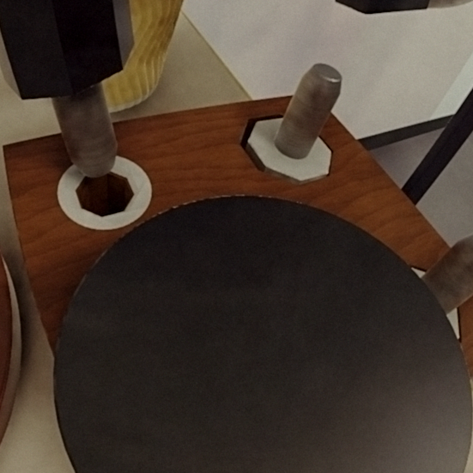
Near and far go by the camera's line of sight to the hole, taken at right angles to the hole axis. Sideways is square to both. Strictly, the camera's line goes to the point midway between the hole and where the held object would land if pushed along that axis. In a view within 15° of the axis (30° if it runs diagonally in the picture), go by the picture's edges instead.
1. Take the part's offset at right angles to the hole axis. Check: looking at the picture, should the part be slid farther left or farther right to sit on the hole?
Farther right
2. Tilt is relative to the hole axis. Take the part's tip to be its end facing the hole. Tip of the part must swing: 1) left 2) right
1
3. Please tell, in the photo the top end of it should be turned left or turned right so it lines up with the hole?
right
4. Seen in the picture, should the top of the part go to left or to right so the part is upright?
right
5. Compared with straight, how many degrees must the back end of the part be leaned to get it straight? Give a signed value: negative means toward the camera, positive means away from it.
-5°
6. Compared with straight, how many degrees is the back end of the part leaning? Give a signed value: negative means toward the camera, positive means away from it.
+5°
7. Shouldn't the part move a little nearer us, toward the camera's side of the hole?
Yes
